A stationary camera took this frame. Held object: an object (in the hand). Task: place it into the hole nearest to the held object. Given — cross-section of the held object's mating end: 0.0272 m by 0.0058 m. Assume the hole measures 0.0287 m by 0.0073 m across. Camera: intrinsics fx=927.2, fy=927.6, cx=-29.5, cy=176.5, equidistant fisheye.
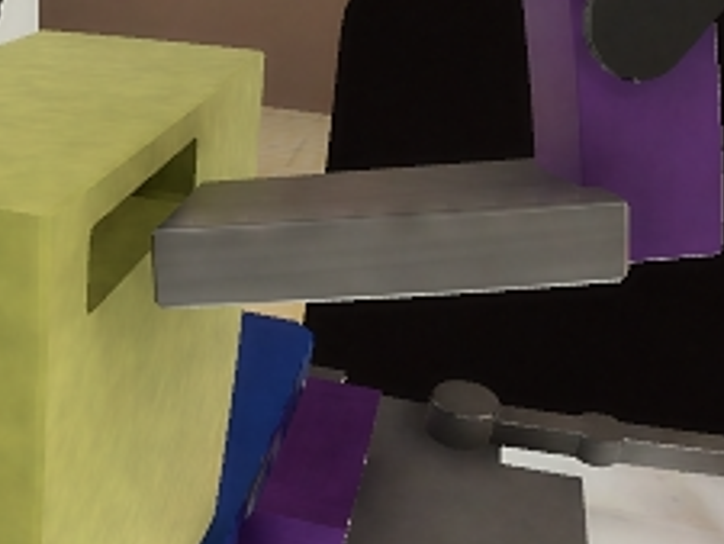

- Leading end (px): [179, 235]
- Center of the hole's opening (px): [150, 214]
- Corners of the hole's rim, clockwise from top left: [89, 228], [198, 134], [193, 203], [85, 319]
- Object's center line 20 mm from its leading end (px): [417, 221]
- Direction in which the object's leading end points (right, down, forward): [-0.93, 0.07, 0.37]
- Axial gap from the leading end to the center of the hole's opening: 3.4 mm
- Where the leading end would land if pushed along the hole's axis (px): [141, 229]

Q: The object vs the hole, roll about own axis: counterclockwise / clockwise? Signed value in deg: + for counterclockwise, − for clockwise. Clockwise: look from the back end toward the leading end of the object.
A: -10

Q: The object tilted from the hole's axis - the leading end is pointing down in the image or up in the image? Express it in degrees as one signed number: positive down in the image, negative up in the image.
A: 13

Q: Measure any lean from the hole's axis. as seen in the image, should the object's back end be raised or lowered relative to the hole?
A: it should be lowered.

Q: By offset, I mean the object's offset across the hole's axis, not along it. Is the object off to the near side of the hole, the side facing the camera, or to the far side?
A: near

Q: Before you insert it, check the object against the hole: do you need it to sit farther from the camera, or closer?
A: Farther

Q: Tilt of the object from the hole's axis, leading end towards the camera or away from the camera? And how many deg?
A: 5 degrees towards

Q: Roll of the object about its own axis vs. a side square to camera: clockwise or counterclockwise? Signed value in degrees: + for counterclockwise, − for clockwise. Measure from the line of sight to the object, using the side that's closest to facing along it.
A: 10
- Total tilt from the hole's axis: 14 degrees
